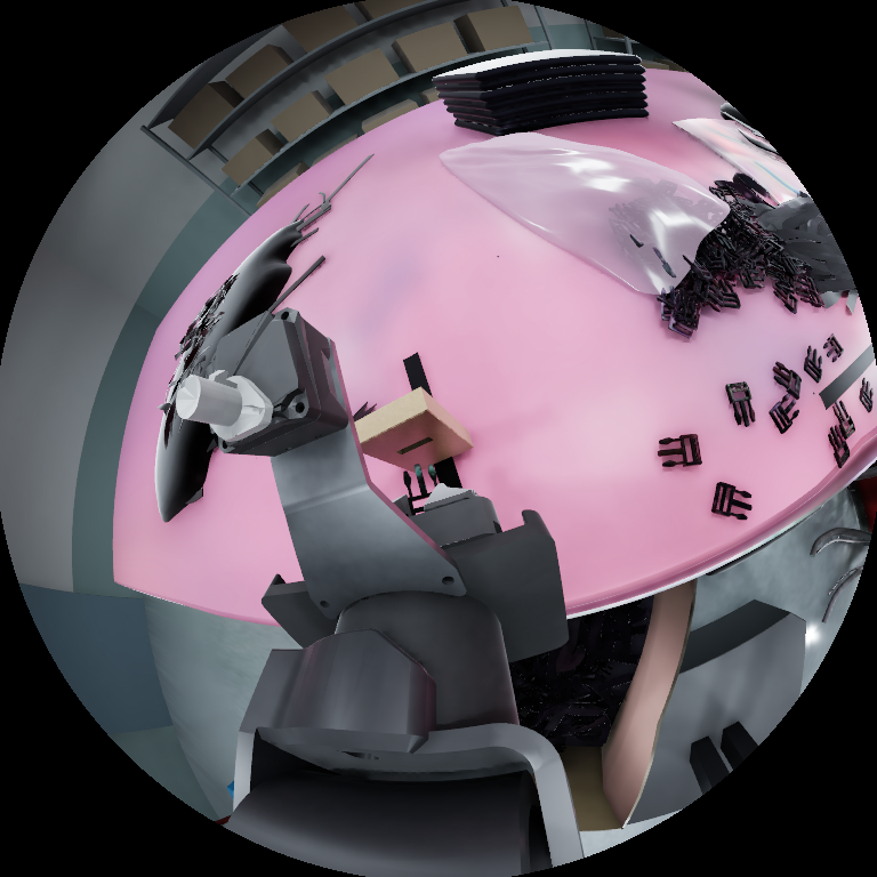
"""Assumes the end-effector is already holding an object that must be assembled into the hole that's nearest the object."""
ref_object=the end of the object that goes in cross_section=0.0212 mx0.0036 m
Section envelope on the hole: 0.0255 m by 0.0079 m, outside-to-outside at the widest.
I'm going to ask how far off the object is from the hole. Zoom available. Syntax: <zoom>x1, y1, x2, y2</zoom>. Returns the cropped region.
<zoom>360, 420, 480, 540</zoom>
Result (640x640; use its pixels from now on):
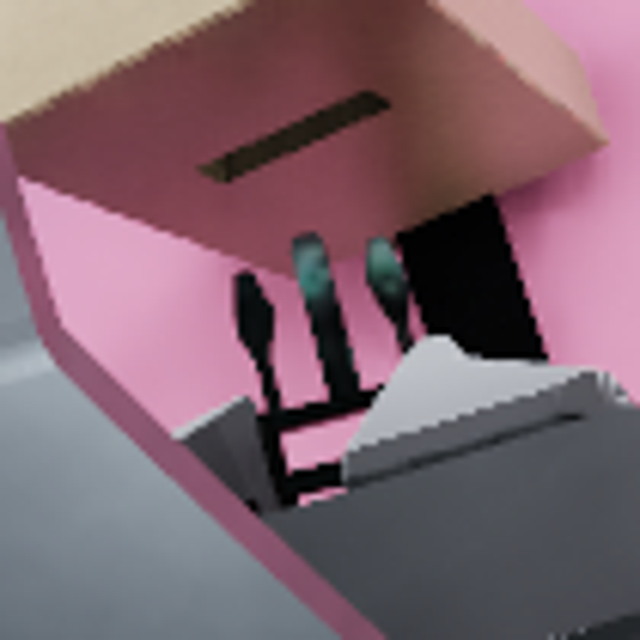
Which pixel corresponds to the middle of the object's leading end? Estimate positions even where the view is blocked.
[304, 237]
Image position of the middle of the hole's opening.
[293, 138]
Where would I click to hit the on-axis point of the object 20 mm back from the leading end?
[345, 394]
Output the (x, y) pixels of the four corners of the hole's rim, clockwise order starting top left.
[191, 170], [368, 88], [395, 105], [223, 184]
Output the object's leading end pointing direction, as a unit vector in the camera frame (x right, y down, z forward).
[-0.26, -0.88, 0.39]
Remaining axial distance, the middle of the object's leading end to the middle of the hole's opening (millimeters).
13.3 mm
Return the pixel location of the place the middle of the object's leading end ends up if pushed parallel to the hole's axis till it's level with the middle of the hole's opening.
[277, 139]
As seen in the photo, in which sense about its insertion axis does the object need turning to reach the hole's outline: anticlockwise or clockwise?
anticlockwise
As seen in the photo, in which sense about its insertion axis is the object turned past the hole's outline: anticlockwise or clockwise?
clockwise
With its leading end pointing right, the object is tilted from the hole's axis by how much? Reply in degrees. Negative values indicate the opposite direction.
0.8
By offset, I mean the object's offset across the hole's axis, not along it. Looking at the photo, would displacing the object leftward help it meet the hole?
No
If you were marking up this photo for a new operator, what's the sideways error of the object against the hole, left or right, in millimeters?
Left, 1.9 mm
